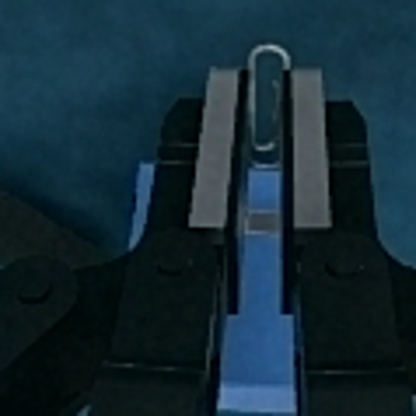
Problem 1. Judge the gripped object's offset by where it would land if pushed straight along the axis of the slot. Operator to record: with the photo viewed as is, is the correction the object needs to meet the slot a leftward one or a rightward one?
Rightward
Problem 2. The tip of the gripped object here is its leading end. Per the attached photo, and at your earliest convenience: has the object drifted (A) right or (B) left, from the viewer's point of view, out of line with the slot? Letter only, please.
B
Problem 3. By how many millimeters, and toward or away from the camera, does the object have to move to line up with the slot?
1.9 mm away from the camera.
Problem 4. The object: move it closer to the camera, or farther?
Farther
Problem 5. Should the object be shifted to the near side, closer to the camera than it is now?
No
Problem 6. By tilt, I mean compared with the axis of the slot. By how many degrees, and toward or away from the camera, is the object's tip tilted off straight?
14.4 degrees, toward the camera.
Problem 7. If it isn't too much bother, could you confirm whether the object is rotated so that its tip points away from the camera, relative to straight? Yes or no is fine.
No
